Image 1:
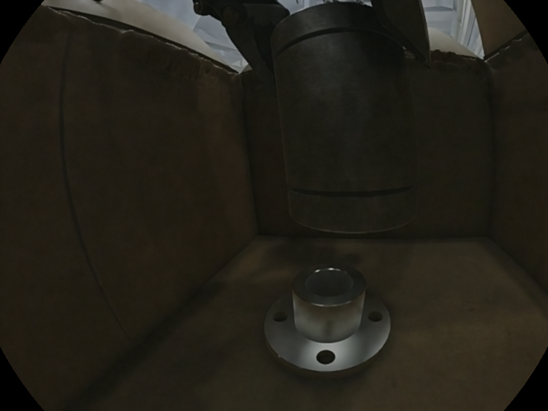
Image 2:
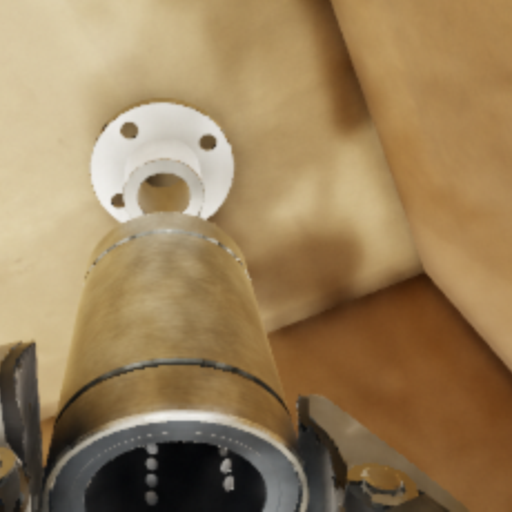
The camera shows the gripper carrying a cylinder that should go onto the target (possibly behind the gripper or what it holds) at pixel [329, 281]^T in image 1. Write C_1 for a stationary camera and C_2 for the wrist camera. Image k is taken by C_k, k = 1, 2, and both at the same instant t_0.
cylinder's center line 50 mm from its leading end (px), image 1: (343, 81)
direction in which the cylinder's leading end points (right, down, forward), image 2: [-0.03, -0.45, 0.89]
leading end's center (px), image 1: (353, 208)
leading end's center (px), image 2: (166, 281)
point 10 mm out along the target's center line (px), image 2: (164, 211)
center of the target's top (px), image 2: (163, 197)
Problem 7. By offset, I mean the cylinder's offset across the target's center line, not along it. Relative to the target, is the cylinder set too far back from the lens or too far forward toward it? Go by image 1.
Too far back from the lens, 15.4 mm.
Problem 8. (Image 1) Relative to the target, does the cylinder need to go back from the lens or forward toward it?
Forward toward the lens, 15.4 mm.
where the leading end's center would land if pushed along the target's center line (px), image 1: (352, 261)
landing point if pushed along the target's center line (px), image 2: (164, 240)
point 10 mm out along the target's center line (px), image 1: (329, 258)
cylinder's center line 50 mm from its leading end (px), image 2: (172, 416)
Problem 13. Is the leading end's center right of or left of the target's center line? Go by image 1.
right
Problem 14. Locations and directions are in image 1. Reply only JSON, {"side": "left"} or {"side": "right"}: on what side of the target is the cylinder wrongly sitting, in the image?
{"side": "right"}
